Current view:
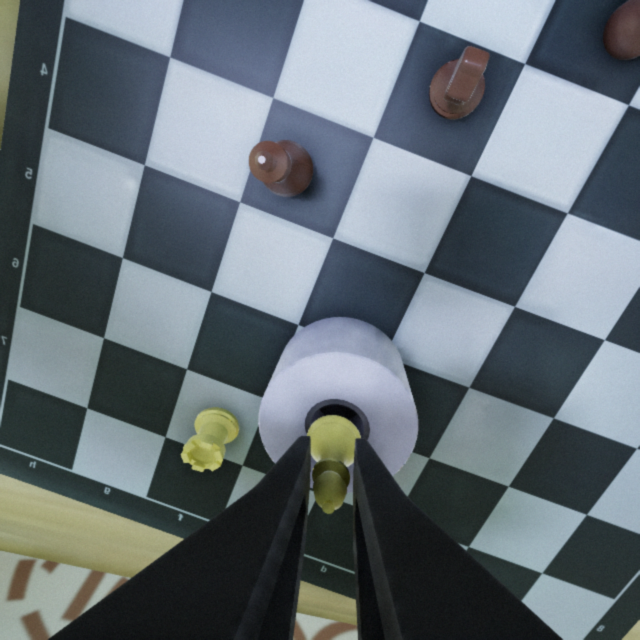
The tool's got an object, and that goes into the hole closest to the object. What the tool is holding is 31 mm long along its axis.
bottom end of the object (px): (334, 439)
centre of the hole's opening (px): (337, 427)
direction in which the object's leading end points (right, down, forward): [0.05, -0.20, 0.98]
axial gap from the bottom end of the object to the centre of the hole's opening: 6.9 mm
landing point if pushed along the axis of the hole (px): (335, 427)
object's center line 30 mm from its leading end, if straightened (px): (328, 511)
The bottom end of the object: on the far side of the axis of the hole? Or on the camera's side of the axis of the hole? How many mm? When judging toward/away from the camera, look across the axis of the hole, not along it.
camera's side, 0.2 mm
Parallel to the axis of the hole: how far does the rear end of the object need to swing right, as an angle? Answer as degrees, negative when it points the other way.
-1
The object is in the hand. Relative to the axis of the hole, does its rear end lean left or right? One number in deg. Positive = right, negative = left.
1
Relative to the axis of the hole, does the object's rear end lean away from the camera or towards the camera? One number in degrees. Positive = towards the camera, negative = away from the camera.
6
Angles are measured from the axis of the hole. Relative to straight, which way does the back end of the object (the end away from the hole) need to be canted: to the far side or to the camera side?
Far side
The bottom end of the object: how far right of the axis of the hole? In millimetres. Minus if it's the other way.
-0.7
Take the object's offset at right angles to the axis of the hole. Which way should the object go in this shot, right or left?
It should go right.
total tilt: 6°
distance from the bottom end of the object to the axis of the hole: 0.7 mm
